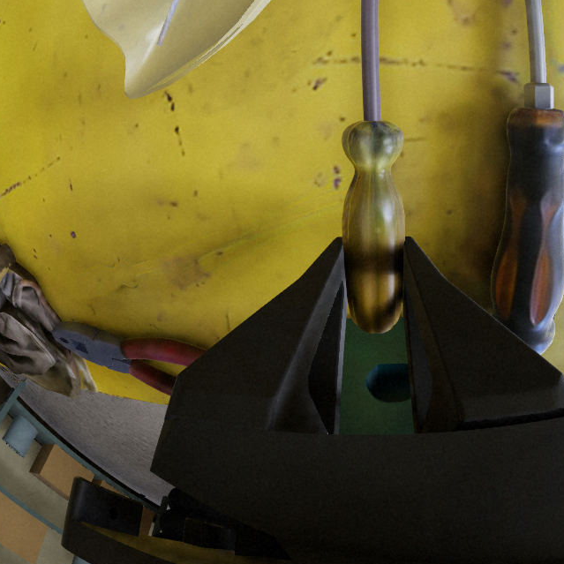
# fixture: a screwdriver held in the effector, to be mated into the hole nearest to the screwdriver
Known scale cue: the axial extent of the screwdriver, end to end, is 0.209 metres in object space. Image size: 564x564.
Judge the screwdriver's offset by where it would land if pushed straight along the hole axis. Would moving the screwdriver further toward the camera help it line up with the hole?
Yes
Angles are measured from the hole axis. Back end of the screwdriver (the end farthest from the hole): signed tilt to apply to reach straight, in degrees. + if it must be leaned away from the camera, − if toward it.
-4°
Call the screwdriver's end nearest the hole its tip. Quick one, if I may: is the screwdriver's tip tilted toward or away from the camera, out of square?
Toward
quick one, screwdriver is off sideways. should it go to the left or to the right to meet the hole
to the right
